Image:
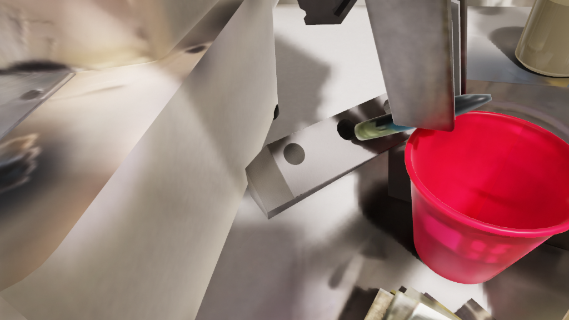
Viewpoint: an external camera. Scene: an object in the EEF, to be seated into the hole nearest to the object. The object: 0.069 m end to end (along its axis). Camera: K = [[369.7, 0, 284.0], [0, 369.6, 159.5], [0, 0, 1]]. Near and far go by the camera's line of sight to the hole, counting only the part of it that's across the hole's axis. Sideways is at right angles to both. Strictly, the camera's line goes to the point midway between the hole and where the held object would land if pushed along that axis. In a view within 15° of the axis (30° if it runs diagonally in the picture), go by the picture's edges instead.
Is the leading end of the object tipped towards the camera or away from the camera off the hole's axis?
Towards
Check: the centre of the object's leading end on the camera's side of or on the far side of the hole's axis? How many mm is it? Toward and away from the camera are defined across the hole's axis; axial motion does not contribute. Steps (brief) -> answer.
Leading end at (360, 132), hole at (346, 129)
Gap along the axis ≈ 8.6 mm
Pushed straight in, it lands at (352, 137)
Its miss has a component of 0.3 px away from the camera
Scale that way ≈ 1.44 px/mm
Offset = 0.3 / 1.44 = 0.2 mm
So: Far side, 0.2 mm
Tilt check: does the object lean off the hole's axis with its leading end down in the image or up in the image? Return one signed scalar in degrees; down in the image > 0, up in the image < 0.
-15
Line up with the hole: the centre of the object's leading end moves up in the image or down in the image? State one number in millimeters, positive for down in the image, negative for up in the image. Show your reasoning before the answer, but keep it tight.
Leading end at (360, 132), hole at (346, 129)
Gap along the axis ≈ 8.6 mm
Pushed straight in, it lands at (352, 137)
Its miss has a component of 9.4 px down in the image
Scale that way ≈ 1.74 px/mm
Offset = 9.4 / 1.74 = 5.4 mm
So: -5.4
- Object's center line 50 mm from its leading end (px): (443, 109)
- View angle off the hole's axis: 35°
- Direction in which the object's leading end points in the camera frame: [-0.58, 0.14, 0.80]
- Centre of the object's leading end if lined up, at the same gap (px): (354, 124)
